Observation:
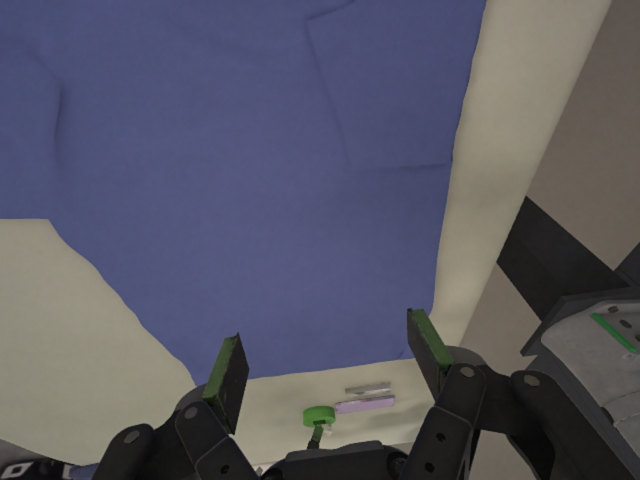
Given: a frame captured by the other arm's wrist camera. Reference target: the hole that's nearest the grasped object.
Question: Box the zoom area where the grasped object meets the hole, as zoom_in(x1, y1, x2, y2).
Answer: zoom_in(280, 380, 380, 480)
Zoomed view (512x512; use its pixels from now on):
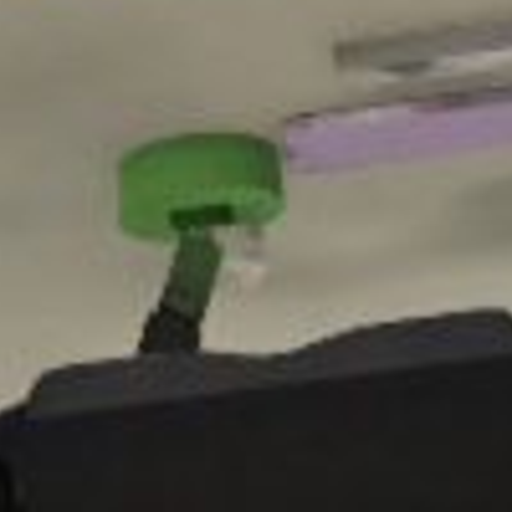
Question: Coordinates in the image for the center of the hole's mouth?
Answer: [201, 216]
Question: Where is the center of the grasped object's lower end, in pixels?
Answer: [228, 234]
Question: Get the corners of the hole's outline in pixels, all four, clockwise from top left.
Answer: [167, 209], [231, 202], [234, 223], [173, 231]
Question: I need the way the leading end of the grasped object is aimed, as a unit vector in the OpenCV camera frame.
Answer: [-0.11, -0.66, 0.74]
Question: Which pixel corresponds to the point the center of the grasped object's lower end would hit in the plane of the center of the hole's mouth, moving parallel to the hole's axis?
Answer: [226, 217]
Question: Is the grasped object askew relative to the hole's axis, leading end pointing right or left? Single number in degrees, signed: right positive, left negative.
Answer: -1
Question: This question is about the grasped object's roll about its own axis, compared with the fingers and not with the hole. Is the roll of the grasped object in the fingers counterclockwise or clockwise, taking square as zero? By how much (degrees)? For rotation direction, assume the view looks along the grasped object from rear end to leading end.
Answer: Can't tell exactly from this view: somewhere between 39° clockwise and 3° counterclockwise. A closer look or another angle would help.
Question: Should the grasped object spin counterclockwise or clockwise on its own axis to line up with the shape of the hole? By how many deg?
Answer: Can't tell exactly from this view: somewhere between 16° counterclockwise and 58° counterclockwise. I'd look again from closer, or from another side.
